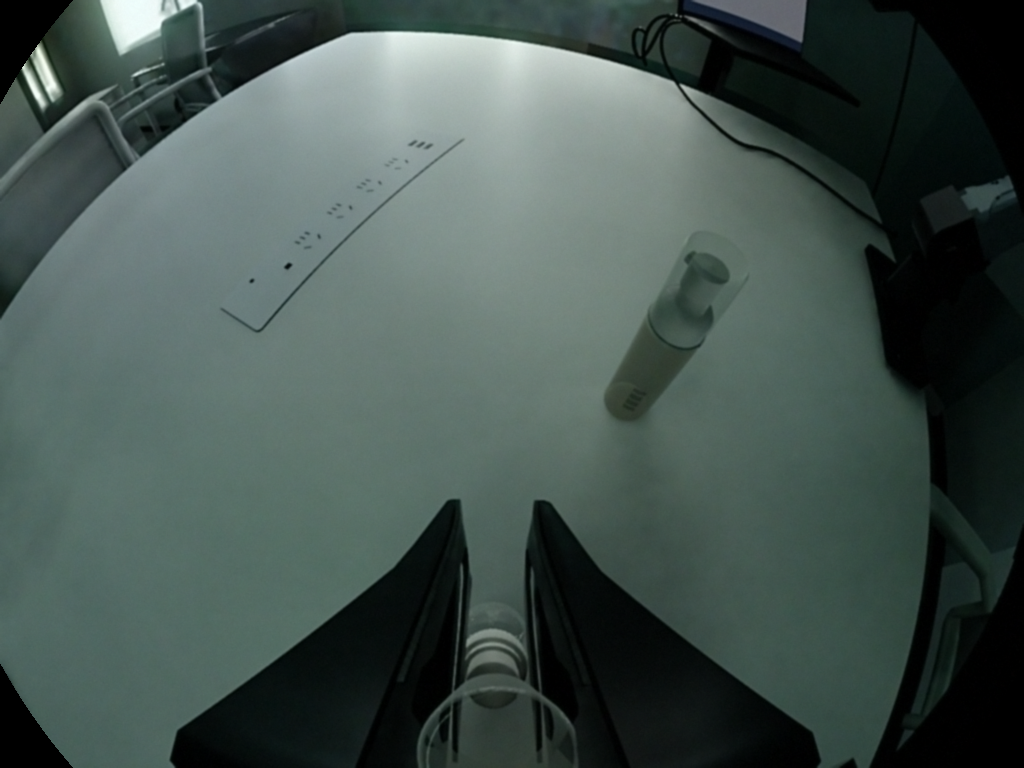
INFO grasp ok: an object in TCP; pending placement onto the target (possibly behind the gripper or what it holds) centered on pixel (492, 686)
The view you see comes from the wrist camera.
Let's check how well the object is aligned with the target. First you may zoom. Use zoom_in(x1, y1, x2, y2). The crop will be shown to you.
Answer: zoom_in(430, 598, 600, 768)
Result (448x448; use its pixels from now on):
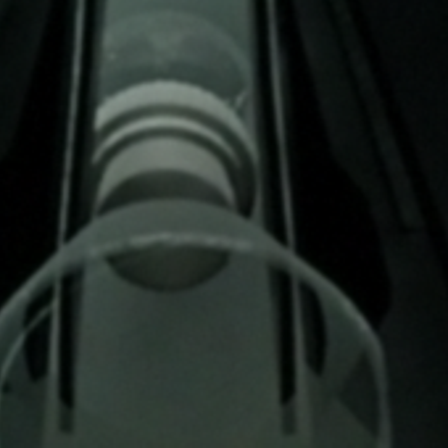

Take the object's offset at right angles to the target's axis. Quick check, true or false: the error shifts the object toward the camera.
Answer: False

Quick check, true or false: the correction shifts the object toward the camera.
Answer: True

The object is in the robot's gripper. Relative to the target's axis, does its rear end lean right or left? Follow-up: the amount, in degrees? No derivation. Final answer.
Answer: 0.3° right

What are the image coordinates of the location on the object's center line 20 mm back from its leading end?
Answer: (175, 358)

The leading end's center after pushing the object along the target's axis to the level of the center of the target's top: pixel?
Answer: (172, 297)

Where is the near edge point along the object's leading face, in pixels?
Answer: (170, 199)

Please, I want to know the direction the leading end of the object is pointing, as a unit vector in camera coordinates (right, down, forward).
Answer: [-0.05, 0.63, 0.78]

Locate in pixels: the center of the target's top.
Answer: (165, 232)

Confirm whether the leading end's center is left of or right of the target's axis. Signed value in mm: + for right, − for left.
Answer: 0.5

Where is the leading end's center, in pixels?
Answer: (172, 320)

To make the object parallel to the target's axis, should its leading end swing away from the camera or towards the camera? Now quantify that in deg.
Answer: 11.6° towards

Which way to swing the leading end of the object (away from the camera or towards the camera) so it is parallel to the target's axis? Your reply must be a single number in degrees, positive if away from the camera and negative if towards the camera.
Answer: -11.6
